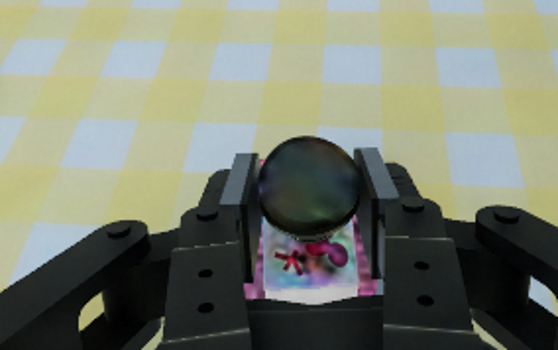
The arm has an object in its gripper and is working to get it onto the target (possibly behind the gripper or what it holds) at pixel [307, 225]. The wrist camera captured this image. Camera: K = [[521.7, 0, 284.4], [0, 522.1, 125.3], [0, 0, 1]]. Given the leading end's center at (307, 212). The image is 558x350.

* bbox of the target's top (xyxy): [262, 170, 360, 289]
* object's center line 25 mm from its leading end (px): (306, 183)
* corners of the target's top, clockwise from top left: (262, 175), (346, 170), (360, 284), (262, 289)
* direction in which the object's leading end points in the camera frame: [0.05, 0.48, 0.88]
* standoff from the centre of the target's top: 5.4 mm
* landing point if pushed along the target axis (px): (308, 220)

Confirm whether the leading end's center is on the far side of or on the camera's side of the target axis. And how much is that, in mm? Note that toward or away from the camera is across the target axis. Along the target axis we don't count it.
far side, 1.9 mm

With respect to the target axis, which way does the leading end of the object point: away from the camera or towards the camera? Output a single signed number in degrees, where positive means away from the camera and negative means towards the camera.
11
